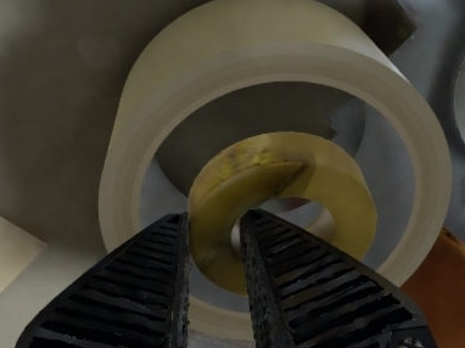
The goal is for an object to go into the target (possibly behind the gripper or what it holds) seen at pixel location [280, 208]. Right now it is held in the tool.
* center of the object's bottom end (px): (276, 202)
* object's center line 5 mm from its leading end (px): (279, 216)
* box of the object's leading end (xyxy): [187, 130, 364, 263]
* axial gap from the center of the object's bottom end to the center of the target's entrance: 3.8 mm
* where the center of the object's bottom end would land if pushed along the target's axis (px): (274, 193)
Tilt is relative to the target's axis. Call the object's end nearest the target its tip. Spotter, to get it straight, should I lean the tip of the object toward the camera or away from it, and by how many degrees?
Away from the camera, 8.2°
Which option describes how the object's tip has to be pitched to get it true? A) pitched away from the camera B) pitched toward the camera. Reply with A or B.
A
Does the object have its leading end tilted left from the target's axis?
no
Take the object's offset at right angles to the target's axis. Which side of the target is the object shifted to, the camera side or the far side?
The camera side, 4.9 mm.
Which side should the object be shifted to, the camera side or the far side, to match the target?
The far side, 4.9 mm.
